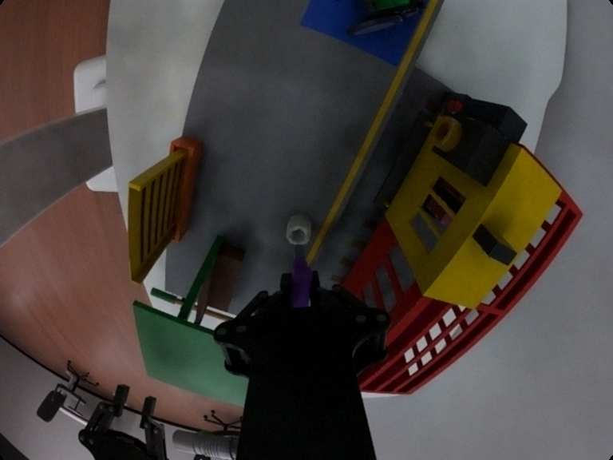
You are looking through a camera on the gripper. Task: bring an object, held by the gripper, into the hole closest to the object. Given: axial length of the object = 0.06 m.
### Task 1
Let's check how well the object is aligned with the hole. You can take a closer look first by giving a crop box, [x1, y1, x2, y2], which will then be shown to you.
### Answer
[250, 190, 350, 290]
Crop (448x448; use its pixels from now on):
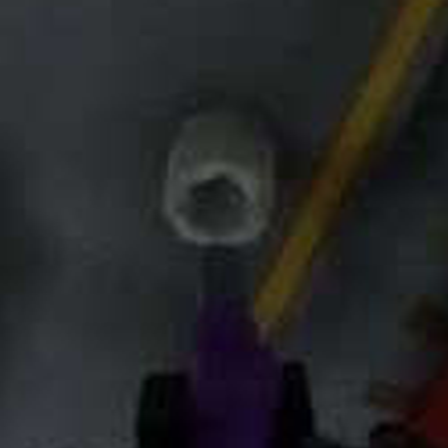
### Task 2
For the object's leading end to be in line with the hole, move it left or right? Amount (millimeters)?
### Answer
Left, 1 mm
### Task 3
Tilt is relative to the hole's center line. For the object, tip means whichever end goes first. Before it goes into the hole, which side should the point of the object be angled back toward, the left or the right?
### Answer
It should be angled back toward the right.
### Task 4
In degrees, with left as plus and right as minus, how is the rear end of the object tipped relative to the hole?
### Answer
-3°
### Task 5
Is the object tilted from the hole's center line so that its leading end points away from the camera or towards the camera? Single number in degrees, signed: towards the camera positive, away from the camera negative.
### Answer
-1
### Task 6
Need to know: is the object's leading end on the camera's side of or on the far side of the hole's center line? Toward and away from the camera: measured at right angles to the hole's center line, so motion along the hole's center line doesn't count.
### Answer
Camera's side
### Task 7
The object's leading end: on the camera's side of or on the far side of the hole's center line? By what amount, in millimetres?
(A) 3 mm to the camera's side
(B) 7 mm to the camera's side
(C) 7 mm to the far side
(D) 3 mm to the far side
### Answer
B
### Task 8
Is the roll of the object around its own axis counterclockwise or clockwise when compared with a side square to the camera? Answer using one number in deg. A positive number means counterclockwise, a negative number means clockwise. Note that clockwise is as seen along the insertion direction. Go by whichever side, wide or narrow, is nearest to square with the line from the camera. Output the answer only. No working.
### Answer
-6
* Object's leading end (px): (220,254)
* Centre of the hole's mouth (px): (218,206)
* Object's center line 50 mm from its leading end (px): (227,432)
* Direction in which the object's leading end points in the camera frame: [-0.05, -0.50, 0.86]
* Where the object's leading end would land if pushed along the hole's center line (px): (225,178)
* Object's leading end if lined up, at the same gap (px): (213,284)
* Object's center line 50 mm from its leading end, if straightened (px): (209,436)
